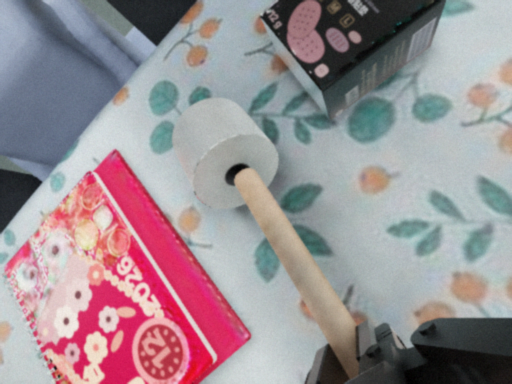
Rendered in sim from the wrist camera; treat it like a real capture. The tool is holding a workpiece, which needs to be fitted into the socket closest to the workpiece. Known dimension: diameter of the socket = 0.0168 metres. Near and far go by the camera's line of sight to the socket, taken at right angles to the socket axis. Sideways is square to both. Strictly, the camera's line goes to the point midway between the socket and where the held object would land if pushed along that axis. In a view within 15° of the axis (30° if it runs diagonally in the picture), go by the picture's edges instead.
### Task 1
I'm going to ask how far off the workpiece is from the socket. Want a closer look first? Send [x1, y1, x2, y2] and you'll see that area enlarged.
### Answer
[180, 120, 310, 250]
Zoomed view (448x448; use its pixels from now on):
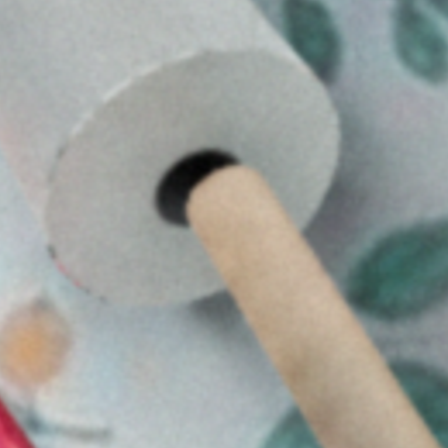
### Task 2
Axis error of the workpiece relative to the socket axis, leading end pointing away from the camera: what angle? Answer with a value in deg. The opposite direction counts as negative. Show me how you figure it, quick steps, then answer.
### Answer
Leading end at (216, 183)
30 mm back along its center line: (297, 312)
If it were straight, that would be at (289, 292)
The difference has a component of 24.1 px away from the camera
At about 3.72 px/mm, that's 24.1 / 3.72 = 6.5 mm
Its rear end leans asin(6.5 / 30) = 13° that way, so its leading end points towards the camera
=> -13
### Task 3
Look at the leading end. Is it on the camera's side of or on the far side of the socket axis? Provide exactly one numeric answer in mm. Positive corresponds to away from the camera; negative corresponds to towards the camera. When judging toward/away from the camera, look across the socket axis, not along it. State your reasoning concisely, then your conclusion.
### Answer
Leading end at (216, 183), socket at (199, 188)
Gap along the axis ≈ 7.9 mm
Pushed straight in, it lands at (199, 158)
Its miss has a component of 24.9 px towards the camera
Scale that way ≈ 3.87 px/mm
Offset = 24.9 / 3.87 = 6.4 mm
=> -6.4
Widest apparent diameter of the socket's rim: 89 px
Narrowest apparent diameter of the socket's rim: 63 px
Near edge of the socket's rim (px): (180, 161)
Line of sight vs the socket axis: 45 degrees
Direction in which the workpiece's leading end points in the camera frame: [-0.47, -0.74, 0.48]
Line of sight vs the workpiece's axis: 57 degrees
